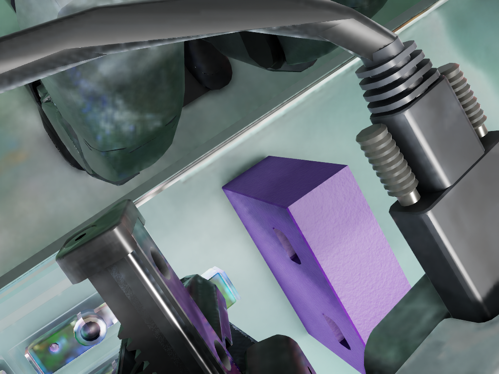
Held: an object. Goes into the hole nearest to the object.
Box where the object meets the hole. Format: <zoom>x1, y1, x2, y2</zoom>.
<zoom>160, 180, 300, 320</zoom>
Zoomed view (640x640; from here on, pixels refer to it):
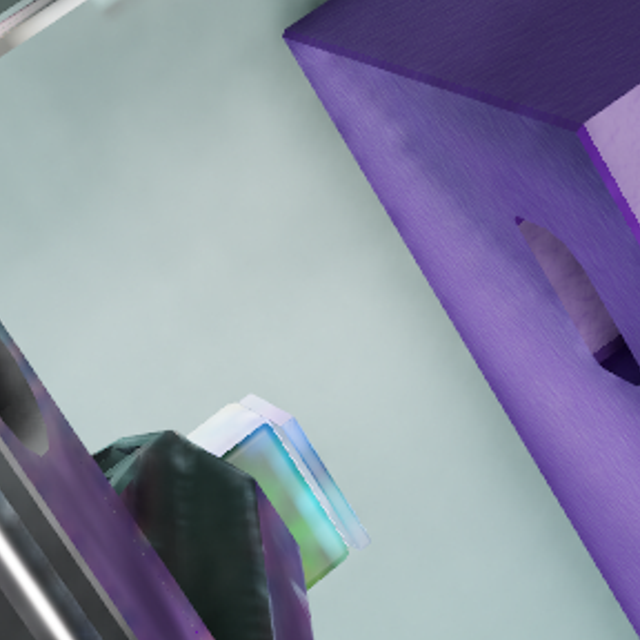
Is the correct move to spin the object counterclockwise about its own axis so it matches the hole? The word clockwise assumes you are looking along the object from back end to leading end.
Yes
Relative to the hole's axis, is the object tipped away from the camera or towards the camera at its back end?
Towards
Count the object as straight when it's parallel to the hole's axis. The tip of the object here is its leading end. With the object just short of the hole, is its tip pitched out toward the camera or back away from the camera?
Back away from the camera
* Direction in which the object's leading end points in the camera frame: [0.76, -0.56, 0.32]
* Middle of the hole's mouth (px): (582, 303)
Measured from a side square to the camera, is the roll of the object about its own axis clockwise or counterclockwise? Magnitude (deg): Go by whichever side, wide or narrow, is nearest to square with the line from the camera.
25° clockwise
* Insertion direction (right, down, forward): [0.80, -0.54, 0.24]
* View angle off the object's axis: 79°
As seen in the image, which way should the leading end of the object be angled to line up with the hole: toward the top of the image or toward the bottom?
bottom
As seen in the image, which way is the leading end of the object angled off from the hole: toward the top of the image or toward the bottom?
top
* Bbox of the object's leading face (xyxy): [248, 387, 376, 546]
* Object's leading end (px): (311, 466)
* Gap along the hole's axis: 23.6 mm
